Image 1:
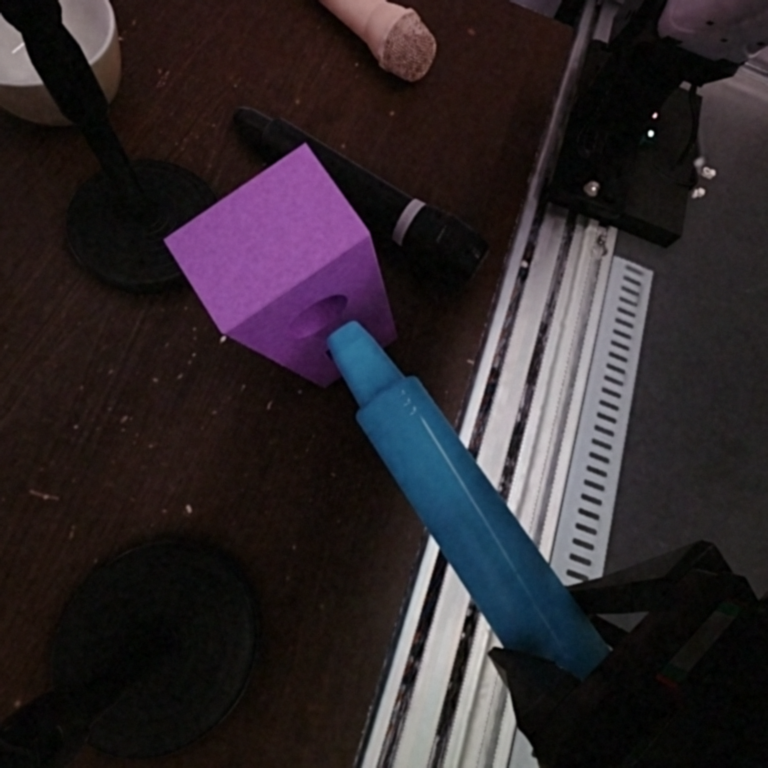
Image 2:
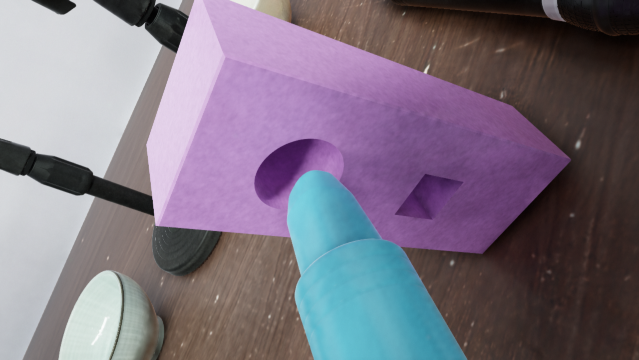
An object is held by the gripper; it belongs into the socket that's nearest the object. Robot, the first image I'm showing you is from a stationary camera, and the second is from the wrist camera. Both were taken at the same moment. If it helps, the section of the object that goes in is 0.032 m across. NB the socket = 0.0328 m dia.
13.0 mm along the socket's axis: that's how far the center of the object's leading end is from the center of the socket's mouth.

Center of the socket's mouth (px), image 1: (317, 317)
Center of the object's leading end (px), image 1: (341, 331)
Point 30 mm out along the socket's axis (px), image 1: (353, 370)
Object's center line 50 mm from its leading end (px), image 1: (404, 424)
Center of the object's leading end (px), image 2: (311, 188)
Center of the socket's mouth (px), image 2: (300, 176)
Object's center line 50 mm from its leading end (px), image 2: (370, 324)
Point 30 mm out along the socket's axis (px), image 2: (329, 240)
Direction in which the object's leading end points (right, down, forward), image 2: [-0.31, -0.66, 0.69]
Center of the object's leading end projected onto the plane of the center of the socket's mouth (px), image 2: (299, 162)
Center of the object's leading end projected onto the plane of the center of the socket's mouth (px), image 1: (326, 308)
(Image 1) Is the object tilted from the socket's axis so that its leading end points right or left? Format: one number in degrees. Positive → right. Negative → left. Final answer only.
0
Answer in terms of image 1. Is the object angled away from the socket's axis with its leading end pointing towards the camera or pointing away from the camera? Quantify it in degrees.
Away, 1 degree
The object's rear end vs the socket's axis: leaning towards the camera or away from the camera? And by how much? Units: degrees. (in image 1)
Towards, 1 degree
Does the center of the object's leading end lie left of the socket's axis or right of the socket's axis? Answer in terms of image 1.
Right
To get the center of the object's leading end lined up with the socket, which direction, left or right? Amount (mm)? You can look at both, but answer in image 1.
Left, 5.4 mm
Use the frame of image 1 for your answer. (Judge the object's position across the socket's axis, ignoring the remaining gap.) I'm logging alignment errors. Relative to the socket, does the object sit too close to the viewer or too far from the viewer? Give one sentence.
It sits too close to the viewer.
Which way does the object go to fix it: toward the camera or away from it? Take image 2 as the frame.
Away from the camera, 6.2 mm.
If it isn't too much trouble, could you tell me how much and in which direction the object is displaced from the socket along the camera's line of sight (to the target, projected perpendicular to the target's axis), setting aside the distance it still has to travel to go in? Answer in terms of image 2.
6.2 mm toward the camera
